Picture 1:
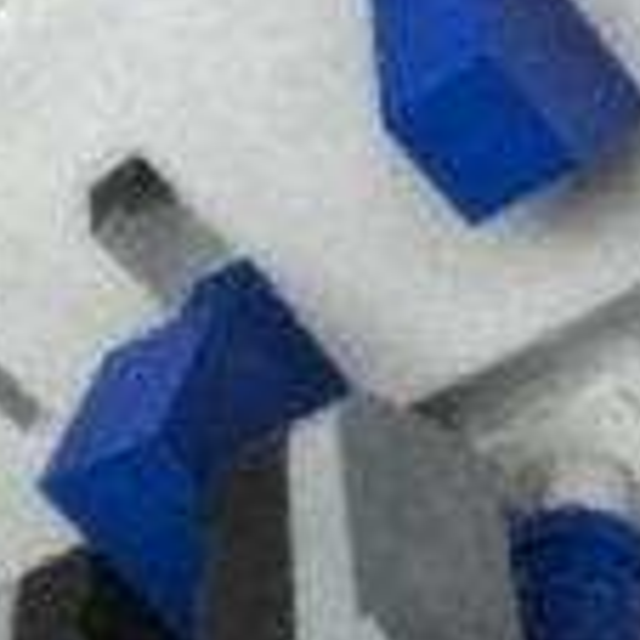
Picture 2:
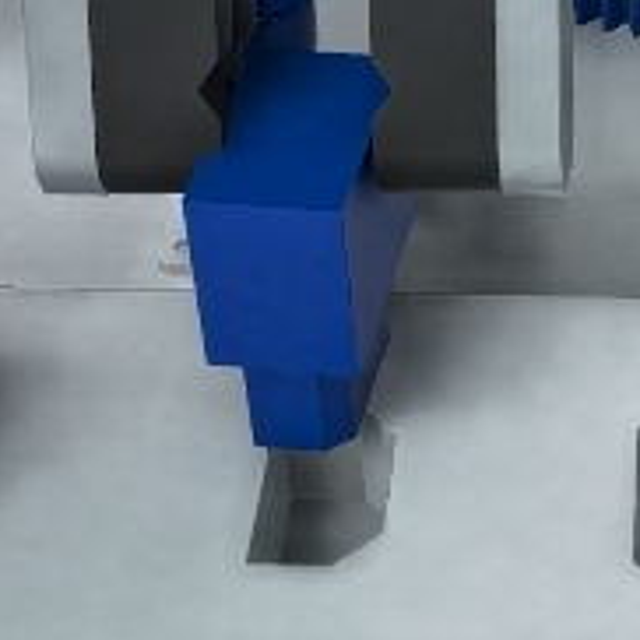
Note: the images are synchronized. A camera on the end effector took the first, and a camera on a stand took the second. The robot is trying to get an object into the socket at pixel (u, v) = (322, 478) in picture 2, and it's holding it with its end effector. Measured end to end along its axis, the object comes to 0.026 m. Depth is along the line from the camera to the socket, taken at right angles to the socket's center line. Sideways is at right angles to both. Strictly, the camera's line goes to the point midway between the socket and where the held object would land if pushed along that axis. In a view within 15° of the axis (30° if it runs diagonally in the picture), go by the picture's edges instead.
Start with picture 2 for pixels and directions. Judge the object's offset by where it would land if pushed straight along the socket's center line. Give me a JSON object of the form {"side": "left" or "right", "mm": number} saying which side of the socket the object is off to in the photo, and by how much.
{"side": "right", "mm": 1.1}
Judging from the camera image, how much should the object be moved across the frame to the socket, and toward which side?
1.1 mm toward the left
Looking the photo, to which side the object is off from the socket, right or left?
Right
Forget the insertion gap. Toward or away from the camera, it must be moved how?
Toward the camera
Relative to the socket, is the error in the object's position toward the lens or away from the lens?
Away from the lens
